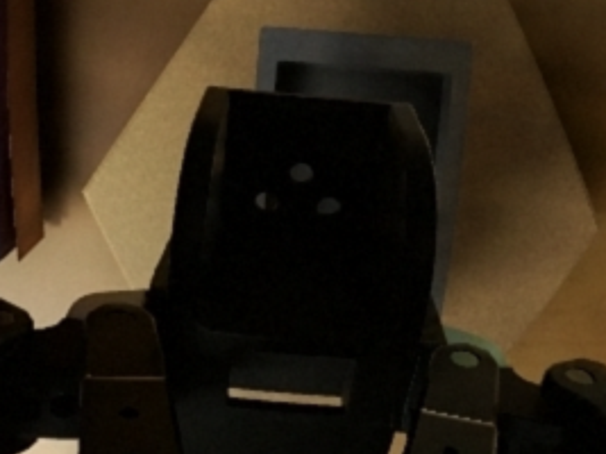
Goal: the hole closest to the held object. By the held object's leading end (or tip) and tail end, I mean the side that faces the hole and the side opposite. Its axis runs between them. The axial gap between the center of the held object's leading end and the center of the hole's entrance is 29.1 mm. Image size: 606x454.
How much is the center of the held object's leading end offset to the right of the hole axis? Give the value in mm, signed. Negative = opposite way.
-16.8
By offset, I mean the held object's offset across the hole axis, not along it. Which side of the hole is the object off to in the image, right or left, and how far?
Left, 16.8 mm
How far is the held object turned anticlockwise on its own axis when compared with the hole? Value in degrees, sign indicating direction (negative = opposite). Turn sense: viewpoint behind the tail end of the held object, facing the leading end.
-1
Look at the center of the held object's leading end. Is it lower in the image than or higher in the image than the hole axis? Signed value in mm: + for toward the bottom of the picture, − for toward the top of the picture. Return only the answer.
+2.3
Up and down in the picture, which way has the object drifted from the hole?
Down
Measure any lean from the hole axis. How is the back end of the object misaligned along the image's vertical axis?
Tilted down
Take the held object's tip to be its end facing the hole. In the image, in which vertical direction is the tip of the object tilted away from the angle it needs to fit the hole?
Up
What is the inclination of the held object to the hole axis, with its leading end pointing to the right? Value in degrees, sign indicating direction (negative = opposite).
+1
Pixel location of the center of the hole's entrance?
(351, 219)
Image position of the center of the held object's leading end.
(290, 258)
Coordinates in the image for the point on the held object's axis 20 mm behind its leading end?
(288, 305)
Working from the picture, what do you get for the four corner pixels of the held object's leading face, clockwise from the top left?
(205, 83), (412, 103), (358, 392), (189, 376)
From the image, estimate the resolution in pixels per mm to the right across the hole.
3.6
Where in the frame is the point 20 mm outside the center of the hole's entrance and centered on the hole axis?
(358, 238)
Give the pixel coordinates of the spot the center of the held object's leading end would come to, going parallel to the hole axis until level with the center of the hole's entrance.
(290, 227)
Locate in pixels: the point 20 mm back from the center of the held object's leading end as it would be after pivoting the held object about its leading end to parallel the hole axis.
(290, 286)
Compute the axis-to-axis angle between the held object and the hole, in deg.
13
